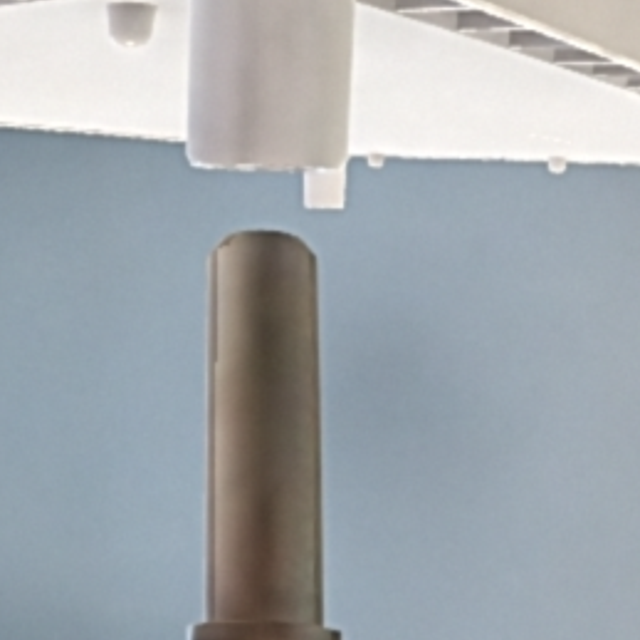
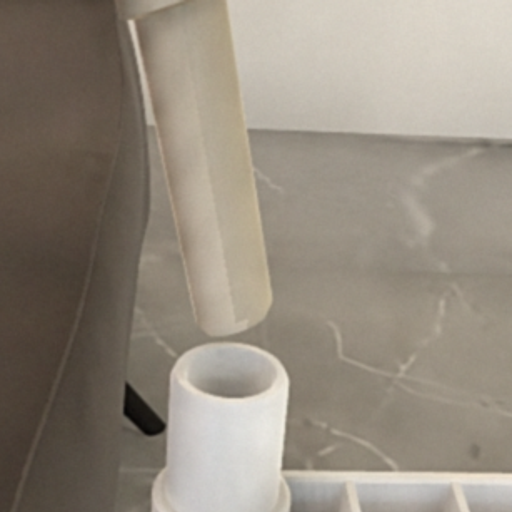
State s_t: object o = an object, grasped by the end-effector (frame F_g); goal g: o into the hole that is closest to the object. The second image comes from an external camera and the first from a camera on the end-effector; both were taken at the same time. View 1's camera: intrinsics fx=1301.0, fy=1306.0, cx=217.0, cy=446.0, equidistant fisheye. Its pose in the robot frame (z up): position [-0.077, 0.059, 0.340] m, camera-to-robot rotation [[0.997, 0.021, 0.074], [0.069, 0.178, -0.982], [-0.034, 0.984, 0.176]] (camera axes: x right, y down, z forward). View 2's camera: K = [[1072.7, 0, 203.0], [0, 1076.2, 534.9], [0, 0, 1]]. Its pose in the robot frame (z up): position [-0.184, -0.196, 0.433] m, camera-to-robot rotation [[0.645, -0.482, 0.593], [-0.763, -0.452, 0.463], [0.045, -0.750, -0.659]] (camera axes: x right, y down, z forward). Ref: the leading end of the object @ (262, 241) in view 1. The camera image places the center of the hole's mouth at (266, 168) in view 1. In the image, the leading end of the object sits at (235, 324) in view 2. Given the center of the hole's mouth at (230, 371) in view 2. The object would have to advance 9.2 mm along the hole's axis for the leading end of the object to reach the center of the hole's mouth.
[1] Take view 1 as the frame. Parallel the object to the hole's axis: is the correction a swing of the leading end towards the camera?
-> Yes
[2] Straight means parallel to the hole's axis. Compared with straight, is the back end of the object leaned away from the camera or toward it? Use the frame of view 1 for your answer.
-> Toward the camera
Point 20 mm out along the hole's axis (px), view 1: (260, 327)
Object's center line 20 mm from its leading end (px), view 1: (257, 398)
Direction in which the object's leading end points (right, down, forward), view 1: [0.03, -0.99, 0.15]
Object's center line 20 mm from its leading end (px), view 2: (209, 202)
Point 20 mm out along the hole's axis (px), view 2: (238, 262)
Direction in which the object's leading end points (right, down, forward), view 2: [0.22, 0.84, 0.49]
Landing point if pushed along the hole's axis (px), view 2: (231, 372)
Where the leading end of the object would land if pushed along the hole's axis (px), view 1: (264, 168)
